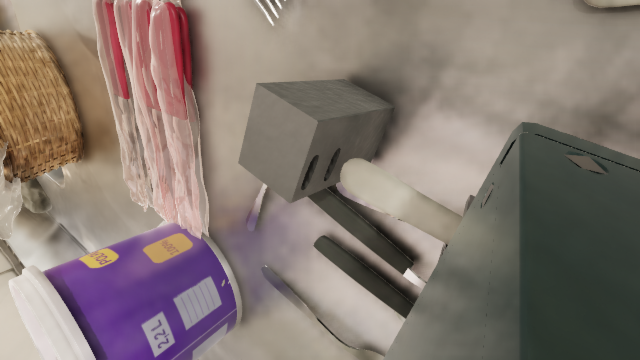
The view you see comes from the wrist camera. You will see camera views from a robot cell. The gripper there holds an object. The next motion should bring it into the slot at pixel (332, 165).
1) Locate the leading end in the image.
x=342, y=168

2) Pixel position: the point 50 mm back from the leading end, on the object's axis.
x=434, y=219

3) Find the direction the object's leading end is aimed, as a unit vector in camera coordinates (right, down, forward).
[-0.79, -0.47, 0.40]

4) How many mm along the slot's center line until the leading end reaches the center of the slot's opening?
8.9 mm

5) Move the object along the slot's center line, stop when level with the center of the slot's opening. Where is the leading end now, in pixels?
x=328, y=159

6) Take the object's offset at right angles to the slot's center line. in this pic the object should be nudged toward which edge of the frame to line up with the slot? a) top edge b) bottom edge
b

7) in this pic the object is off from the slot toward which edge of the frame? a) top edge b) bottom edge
a

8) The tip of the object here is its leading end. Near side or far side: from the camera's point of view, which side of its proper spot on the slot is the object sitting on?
Near side

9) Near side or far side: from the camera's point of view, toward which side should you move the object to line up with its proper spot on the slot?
Far side

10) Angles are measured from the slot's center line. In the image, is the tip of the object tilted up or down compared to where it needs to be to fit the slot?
down

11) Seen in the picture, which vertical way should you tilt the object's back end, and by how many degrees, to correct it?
Down, 4.4°

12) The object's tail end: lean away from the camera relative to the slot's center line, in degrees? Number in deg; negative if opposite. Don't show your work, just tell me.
1.4

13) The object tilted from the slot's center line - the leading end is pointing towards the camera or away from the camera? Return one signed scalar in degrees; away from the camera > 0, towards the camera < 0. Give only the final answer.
-1.4
